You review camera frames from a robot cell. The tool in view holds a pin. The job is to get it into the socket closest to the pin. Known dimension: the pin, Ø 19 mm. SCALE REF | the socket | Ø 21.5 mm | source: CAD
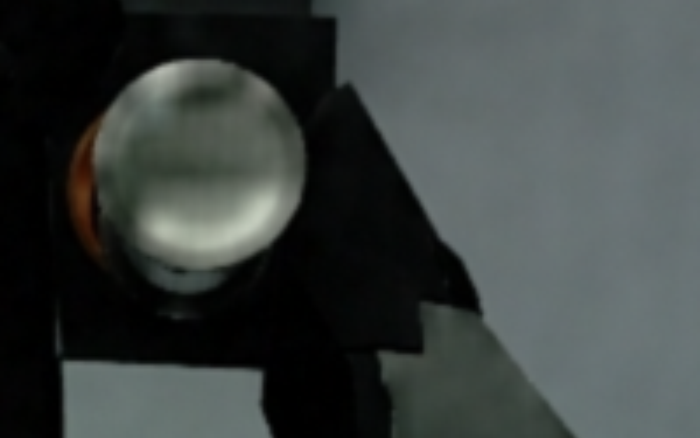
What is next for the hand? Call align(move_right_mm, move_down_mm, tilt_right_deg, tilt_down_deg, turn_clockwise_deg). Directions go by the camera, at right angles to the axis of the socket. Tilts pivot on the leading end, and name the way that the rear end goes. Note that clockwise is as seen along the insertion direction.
align(-1.7, -4.8, -1, 0, 0)

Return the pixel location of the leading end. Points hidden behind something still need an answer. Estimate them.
(186, 230)

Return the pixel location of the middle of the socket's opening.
(171, 189)

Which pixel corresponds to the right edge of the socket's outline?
(267, 189)

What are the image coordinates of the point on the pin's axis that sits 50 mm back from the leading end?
(195, 184)

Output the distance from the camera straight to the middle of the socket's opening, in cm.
15.7 cm

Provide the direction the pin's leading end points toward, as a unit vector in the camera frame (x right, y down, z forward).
[0.05, 0.09, 1.00]

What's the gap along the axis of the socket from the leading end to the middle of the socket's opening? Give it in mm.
Unclear when looking along the axis: probably 0 to 11 mm. A look from the side would settle it.

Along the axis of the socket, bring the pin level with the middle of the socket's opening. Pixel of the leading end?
(186, 233)

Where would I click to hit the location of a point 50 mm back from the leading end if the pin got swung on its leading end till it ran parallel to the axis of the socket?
(183, 182)
